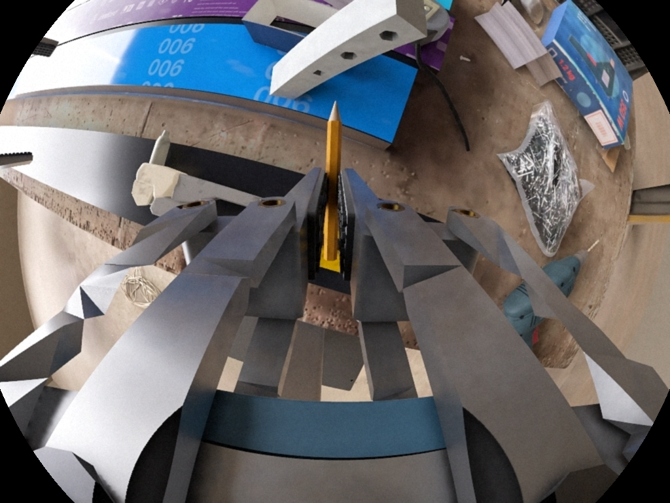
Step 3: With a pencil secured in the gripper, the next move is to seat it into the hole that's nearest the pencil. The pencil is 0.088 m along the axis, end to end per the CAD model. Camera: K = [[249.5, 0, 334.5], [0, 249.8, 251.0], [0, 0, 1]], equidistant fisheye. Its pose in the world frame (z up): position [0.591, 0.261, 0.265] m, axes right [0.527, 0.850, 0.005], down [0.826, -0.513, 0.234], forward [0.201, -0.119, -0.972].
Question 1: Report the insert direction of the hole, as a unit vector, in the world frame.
[-0.82, 0.57, 0.00]
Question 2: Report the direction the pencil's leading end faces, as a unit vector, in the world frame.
[-0.83, 0.55, 0.09]
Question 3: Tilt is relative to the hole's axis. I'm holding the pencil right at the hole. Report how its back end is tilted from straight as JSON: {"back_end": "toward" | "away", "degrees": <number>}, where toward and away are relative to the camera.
{"back_end": "away", "degrees": 5.0}
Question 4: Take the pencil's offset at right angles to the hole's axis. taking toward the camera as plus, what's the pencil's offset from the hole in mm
+9.6 mm
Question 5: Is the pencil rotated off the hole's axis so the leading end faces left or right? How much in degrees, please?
left, 1.1 degrees
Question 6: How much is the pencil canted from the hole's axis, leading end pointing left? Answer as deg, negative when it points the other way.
1.1
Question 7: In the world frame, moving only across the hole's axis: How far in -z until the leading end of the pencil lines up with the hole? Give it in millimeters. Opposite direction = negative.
9.5
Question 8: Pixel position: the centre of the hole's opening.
[348, 55]
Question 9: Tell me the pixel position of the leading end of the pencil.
[335, 100]
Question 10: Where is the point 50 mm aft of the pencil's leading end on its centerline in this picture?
[332, 191]
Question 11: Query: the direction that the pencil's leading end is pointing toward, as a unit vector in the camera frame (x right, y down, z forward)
[0.03, -0.95, -0.32]
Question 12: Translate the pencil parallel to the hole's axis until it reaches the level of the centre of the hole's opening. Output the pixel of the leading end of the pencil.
[339, 47]
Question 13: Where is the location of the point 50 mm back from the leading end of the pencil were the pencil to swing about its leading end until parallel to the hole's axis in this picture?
[330, 192]
